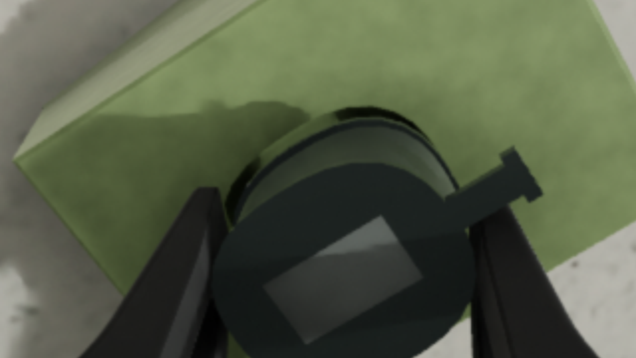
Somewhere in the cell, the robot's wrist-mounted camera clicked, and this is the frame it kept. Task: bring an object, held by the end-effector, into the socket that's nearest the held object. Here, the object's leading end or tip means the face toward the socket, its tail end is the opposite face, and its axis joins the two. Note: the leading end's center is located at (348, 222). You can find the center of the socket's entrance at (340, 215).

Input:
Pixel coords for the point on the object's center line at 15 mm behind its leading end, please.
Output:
(344, 264)

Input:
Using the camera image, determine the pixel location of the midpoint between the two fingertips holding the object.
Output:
(347, 212)

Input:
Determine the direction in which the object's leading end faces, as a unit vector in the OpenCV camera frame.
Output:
[0.06, -0.36, 0.93]

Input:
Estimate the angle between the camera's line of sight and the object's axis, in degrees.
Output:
21.9

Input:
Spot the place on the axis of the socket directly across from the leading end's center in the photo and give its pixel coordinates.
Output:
(347, 249)

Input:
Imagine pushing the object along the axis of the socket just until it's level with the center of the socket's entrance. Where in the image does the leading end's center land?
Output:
(341, 189)

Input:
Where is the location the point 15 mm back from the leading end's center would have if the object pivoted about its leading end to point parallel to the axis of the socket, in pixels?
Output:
(359, 266)

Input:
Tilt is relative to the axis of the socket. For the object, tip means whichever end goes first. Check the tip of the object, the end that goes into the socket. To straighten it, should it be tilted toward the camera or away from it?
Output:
Toward the camera

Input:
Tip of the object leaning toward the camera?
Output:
No

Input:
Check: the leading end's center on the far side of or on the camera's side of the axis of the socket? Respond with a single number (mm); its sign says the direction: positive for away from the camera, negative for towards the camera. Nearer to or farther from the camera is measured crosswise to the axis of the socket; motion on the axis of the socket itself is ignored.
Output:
-4

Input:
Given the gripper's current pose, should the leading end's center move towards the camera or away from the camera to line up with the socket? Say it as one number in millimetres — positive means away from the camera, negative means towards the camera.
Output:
+4

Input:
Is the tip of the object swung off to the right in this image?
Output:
Yes.

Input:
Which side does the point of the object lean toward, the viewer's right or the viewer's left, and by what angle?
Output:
The viewer's right, 7.2°
